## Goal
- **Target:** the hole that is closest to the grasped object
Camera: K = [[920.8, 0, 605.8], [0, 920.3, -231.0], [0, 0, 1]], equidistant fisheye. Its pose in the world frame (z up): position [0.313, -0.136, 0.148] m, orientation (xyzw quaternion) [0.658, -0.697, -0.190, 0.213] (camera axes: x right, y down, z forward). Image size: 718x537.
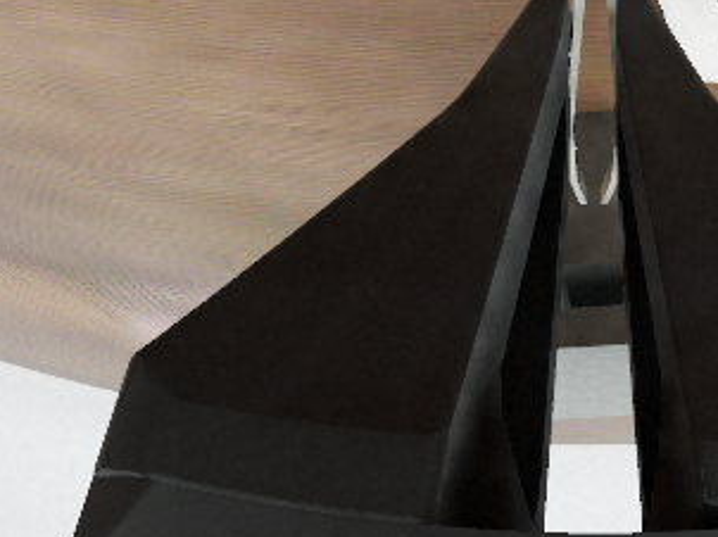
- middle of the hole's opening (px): (592, 284)
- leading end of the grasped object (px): (593, 196)
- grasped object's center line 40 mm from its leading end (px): (594, 39)
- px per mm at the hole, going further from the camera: 4.8
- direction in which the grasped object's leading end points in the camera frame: [-0.01, 0.83, 0.56]
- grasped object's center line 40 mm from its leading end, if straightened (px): (576, 34)
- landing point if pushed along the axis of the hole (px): (602, 276)
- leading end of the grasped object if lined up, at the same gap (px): (582, 205)
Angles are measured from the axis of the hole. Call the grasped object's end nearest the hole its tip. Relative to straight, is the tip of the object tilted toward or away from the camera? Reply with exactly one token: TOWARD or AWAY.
AWAY
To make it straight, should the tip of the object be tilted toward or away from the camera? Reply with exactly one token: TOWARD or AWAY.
TOWARD
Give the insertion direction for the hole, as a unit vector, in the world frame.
[-1.00, 0.00, 0.00]
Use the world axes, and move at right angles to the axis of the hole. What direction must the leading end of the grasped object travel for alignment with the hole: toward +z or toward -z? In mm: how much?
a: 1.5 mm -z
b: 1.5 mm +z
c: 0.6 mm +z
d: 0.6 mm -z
b
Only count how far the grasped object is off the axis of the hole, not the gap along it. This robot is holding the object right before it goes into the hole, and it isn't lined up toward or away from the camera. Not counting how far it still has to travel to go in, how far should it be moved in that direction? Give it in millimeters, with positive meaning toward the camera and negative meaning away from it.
+1.4 mm
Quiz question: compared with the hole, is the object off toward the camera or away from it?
Away from it
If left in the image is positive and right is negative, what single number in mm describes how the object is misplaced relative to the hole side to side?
-1.9 mm
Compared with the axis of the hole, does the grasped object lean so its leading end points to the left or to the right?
left
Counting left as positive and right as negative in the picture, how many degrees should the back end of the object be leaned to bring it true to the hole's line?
3°
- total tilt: 3°
